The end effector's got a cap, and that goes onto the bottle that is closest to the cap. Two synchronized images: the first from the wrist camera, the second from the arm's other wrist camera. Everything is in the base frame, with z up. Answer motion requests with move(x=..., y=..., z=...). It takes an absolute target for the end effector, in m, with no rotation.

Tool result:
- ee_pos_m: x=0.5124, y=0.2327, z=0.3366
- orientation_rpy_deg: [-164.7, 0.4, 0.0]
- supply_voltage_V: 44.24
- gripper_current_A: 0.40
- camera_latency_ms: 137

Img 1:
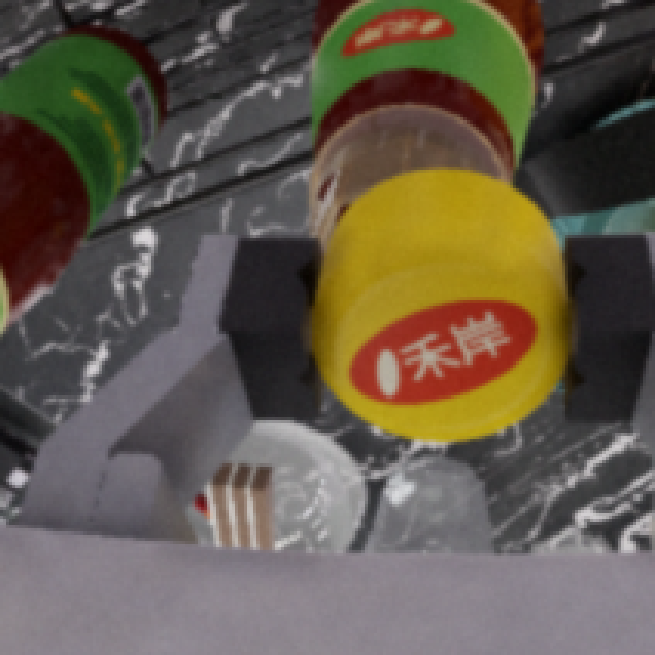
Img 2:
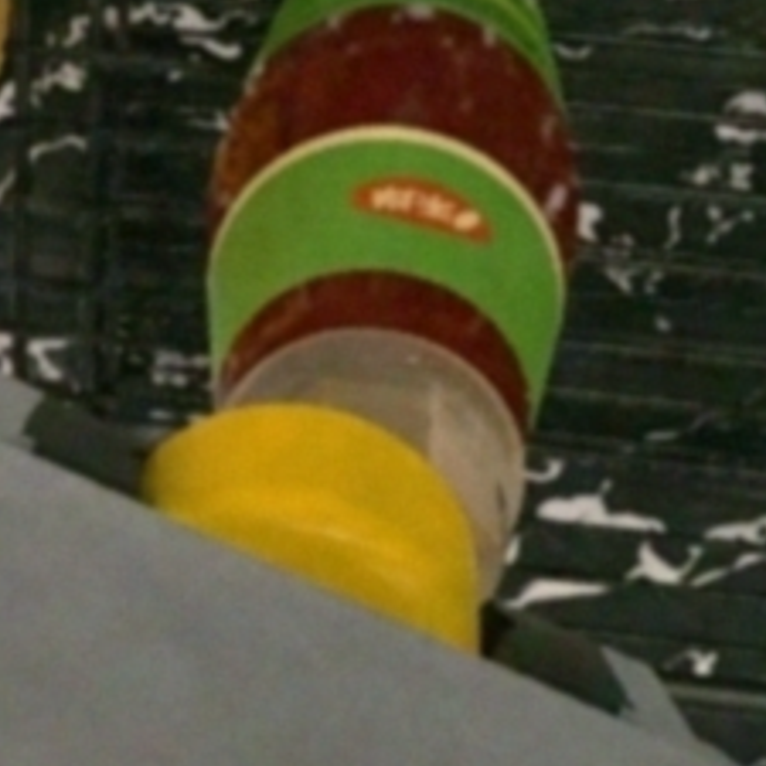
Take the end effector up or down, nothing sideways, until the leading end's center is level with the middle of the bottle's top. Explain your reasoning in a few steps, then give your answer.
Now at x=0.5124, y=0.2327, z=0.3366
Move by x=0.0000, y=0.0000, z=-0.0027
x: 0.5124 + 0.0000 = 0.5124
y: 0.2327 + 0.0000 = 0.2327
z: 0.3366 - 0.0027 = 0.3339
=> move(x=0.5124, y=0.2327, z=0.3339)
